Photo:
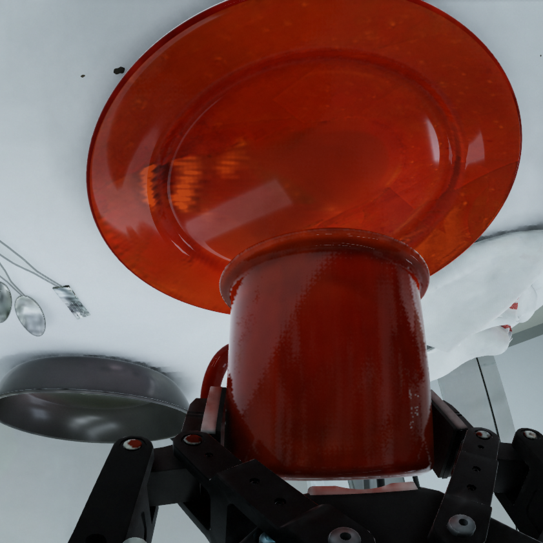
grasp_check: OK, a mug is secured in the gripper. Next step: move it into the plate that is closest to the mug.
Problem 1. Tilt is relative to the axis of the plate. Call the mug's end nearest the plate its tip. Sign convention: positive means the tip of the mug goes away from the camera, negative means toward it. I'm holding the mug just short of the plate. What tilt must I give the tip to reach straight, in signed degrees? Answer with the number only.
2
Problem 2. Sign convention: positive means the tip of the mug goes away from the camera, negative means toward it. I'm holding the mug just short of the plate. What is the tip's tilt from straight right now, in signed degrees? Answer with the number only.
-2
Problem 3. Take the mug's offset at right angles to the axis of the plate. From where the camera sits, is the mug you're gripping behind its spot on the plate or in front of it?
In front
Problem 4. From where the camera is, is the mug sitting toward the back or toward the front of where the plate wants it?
front
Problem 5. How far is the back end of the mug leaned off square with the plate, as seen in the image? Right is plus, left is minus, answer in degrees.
-9°
